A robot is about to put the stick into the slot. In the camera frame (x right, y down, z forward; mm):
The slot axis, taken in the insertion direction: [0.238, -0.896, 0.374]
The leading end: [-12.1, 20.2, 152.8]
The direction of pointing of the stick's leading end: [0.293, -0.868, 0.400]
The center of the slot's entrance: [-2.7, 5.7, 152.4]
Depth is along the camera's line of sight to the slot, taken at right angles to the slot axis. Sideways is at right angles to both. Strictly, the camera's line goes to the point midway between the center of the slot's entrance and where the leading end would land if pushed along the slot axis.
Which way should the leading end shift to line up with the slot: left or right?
right
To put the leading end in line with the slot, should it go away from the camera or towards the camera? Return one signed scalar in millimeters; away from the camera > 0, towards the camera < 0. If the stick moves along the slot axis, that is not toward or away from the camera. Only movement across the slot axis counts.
-7
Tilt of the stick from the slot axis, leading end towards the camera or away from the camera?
away
